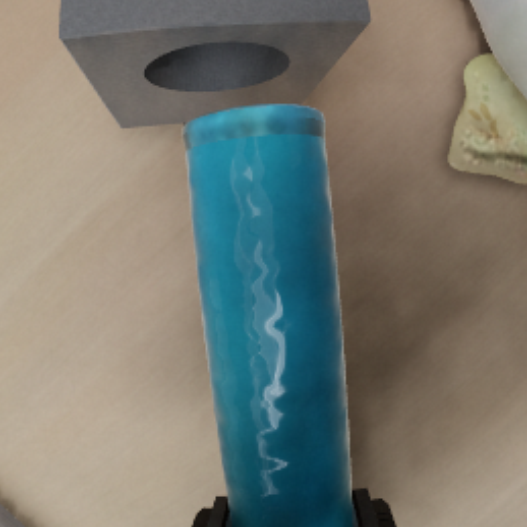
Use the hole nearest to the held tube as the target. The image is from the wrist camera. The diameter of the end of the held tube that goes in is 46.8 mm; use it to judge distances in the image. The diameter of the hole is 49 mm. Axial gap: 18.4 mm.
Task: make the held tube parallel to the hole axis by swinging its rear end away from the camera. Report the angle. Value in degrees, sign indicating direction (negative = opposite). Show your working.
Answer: If it were straight, the held tube would be seen about 77° from end-on
It's seen about 79° from end-on
Its rear end leans 79 - 77 = 2° away from the camera, so its leading end points toward the camera
=> -2
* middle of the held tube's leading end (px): (252, 119)
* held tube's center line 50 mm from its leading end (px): (267, 272)
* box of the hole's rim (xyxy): [144, 41, 289, 91]
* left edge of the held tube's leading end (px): (182, 126)
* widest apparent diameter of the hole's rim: 146 px
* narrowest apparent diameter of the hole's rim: 49 px
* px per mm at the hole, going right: 3.0
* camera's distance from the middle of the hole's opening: 16.2 cm
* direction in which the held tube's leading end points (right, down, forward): [-0.10, -1.00, 0.02]
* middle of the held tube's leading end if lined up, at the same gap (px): (221, 122)
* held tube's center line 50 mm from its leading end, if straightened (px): (267, 272)
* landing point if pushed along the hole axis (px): (247, 66)
